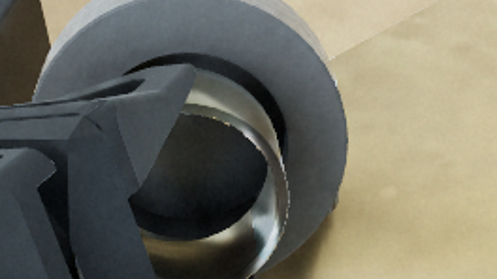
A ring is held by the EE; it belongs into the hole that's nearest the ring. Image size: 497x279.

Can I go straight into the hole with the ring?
No. Move the ring 2.3 mm right and 1.1 mm away from the camera. Then slide it straight in.
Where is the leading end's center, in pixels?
[179, 161]
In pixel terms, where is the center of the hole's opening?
[188, 148]
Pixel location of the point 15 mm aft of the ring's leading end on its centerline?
[180, 182]
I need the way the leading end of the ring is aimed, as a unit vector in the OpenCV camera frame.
[-0.07, -0.37, 0.93]
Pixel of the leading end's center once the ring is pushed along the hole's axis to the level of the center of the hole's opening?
[180, 145]
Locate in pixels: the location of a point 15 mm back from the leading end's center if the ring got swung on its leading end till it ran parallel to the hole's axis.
[179, 183]
